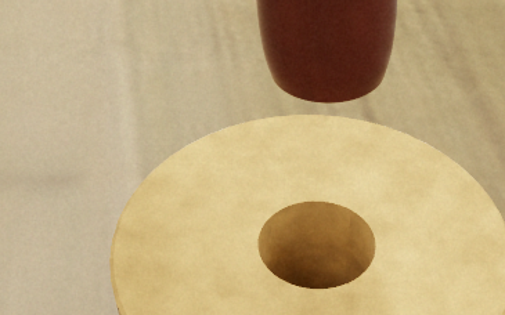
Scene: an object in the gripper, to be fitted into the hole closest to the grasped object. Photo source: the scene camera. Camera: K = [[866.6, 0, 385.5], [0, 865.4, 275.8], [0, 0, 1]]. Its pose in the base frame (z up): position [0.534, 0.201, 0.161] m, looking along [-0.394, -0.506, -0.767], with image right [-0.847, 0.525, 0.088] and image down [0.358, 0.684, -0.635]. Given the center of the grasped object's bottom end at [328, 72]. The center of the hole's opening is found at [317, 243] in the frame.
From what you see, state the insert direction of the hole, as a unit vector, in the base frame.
[0.00, 0.00, -1.00]

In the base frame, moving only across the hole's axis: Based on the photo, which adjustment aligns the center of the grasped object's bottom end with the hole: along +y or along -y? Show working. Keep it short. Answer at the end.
Move right ≈ -0.5 mm, along [-0.86, 0.51, 0.00]
Move to the far side ≈ -1.6 mm, along [-0.51, -0.86, 0.00]
y: -0.5 × 0.51 + -1.6 × -0.86 = 1.1 mm
So: +y

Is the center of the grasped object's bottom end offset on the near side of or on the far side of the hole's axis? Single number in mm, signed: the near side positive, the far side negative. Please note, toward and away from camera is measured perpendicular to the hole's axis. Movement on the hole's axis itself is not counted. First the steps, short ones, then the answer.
Leading end at [328, 72], hole at [317, 243]
Gap along the axis ≈ 35.0 mm
Pushed straight in, it lands at [320, 236]
Its miss has a component of 7.0 px to the far side
Scale that way ≈ 4.28 px/mm
Offset = 7.0 / 4.28 = 1.6 mm
So: -1.6

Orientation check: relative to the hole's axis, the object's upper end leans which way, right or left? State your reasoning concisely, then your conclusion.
Leading end at [328, 72]
10 mm back along its center line: [327, 8]
If it were straight, that would be at [330, 12]
The difference has a component of 3.6 px left
At about 7.45 px/mm, that's 3.6 / 7.45 = 0.5 mm
Its upper end leans asin(0.5 / 10) = 3° that way, so its leading end points right
So: Left

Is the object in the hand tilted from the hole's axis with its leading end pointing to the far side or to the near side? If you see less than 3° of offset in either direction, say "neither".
Near side

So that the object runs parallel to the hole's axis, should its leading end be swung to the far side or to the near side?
Far side

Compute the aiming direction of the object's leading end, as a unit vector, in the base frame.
[0.00, 0.10, -1.00]

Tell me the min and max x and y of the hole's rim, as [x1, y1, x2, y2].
[258, 201, 375, 288]

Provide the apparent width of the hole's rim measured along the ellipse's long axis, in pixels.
118 px

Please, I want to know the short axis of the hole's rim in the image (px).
87 px

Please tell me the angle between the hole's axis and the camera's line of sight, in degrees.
42°

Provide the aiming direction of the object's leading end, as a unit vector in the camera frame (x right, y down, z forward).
[-0.04, 0.70, 0.72]

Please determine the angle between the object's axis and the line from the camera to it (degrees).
57°

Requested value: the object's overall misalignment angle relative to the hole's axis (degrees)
5°
